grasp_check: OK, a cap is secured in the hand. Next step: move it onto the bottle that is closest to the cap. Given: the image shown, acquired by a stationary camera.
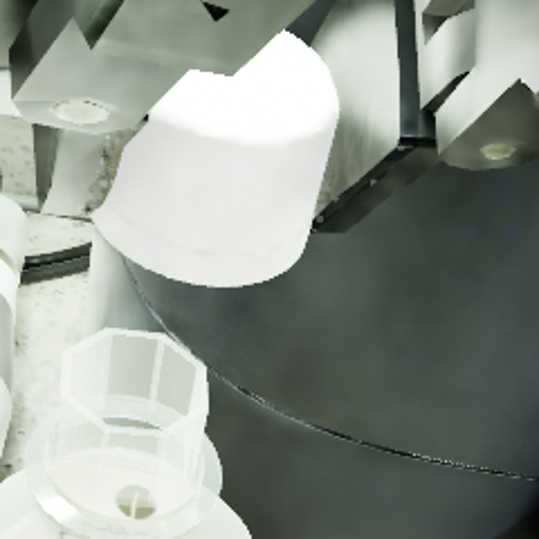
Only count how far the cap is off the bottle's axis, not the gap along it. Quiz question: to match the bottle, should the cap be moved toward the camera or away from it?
Toward it
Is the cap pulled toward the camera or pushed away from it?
pushed
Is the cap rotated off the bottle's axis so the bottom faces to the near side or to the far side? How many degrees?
0°
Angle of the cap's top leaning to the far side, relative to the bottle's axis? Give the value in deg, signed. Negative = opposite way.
0
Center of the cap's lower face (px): (198, 211)
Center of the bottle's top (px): (135, 380)
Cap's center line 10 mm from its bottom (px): (211, 142)
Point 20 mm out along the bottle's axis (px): (148, 275)
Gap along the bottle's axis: 30.8 mm
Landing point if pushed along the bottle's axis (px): (170, 382)
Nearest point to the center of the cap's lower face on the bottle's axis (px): (156, 207)
